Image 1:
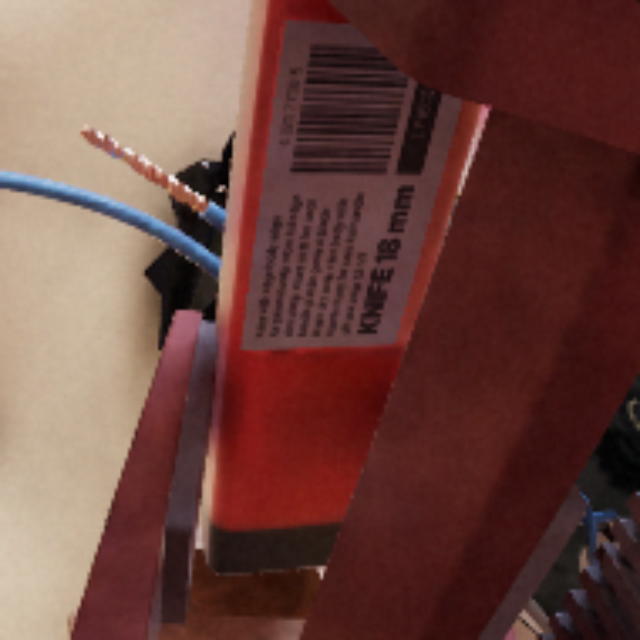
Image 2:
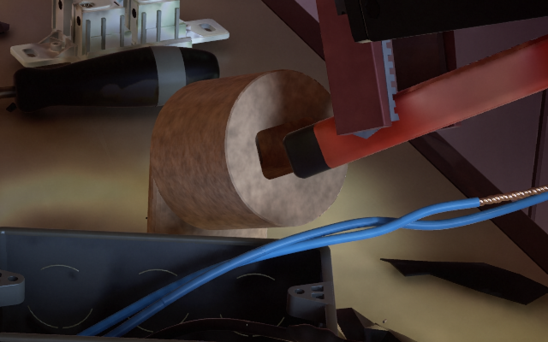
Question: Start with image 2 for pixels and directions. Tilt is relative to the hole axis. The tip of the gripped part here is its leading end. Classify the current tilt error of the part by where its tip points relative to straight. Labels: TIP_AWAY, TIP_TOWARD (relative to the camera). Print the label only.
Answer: TIP_TOWARD

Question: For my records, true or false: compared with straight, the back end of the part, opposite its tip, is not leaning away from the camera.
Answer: False

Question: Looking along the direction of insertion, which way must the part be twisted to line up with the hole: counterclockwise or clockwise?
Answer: clockwise

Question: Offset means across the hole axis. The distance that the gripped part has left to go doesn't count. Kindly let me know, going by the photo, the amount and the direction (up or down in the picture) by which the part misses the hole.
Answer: Down, 2 mm

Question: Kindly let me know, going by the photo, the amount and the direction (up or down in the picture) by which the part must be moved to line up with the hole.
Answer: Up, 2 mm

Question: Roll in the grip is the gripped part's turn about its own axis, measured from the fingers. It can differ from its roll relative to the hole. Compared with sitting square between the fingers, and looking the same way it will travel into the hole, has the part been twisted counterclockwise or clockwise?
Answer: counterclockwise

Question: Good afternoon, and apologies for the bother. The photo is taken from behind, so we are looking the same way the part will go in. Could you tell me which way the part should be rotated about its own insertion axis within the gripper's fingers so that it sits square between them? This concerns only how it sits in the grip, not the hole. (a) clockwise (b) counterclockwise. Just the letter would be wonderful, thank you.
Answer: a

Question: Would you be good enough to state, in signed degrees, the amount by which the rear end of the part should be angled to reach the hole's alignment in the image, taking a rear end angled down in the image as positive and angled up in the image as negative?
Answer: +12°

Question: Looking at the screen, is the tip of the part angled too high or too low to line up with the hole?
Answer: Too low
